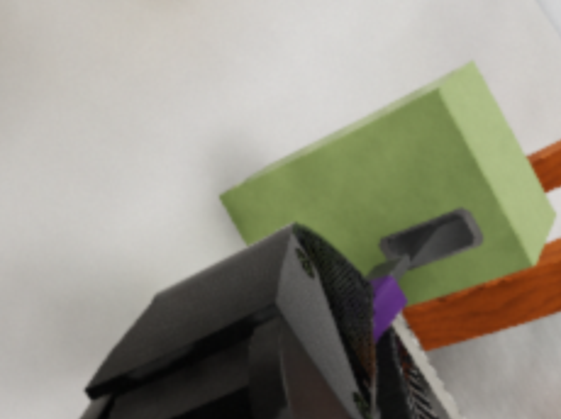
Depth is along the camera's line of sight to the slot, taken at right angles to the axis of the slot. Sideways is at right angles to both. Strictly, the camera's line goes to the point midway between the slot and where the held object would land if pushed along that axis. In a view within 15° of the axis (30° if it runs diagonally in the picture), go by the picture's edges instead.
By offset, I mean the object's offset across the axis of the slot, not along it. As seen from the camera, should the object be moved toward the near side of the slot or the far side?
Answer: near

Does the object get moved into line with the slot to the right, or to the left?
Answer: right

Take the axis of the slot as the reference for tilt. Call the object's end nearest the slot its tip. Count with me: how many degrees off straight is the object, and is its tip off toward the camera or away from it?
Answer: 5 degrees, toward the camera.

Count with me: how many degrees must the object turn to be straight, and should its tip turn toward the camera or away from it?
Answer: 5 degrees, away from the camera.

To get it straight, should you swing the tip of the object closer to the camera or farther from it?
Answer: farther
